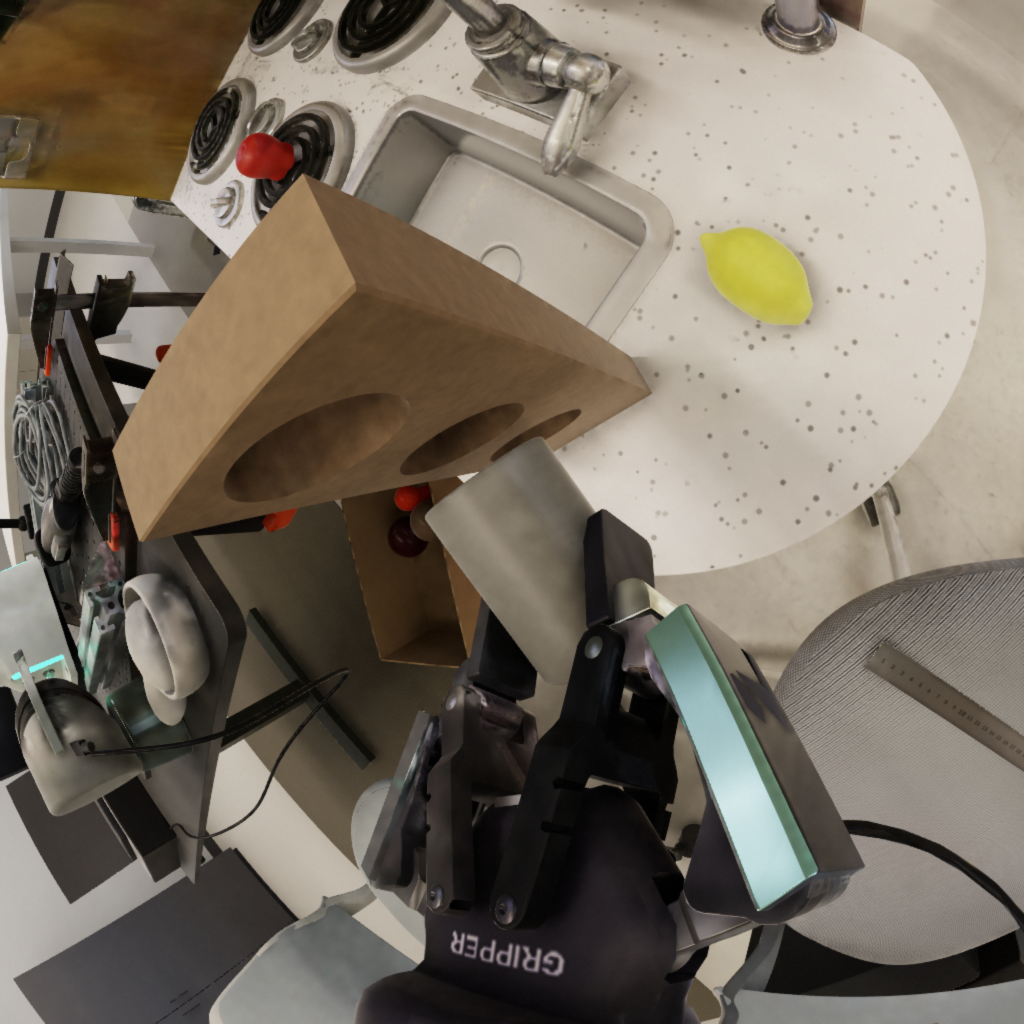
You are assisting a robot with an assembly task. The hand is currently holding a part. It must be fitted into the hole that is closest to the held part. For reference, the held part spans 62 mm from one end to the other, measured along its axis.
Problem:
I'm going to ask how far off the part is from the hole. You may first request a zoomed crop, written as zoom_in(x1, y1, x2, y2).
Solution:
zoom_in(210, 280, 580, 650)
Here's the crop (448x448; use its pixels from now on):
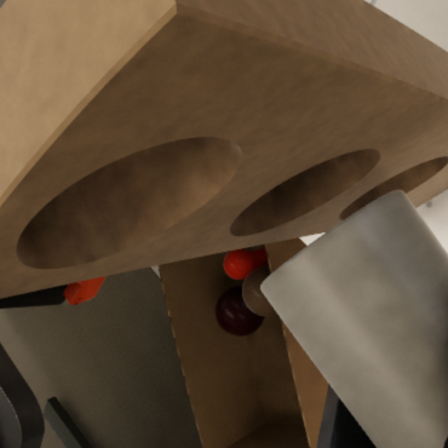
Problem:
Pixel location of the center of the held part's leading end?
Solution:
(329, 237)
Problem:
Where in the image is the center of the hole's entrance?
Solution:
(306, 194)
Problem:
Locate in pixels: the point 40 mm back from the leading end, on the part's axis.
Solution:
(423, 368)
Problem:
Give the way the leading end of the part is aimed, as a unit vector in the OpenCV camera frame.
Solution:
[-0.58, -0.81, -0.01]
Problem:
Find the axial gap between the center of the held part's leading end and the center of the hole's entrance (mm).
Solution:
13.6 mm
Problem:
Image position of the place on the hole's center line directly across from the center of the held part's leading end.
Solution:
(330, 240)
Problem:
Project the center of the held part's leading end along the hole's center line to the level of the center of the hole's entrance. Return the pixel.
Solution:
(304, 189)
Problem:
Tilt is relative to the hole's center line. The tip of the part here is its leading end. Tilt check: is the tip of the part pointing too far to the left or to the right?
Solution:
left
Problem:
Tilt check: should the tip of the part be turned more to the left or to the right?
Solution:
right
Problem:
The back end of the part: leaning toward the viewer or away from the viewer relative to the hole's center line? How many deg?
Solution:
away, 4°
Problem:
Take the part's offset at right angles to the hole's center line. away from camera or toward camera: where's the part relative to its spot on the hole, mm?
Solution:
toward camera, 6.0 mm
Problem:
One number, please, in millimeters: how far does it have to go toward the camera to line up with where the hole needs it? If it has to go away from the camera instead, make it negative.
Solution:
-6.0 mm
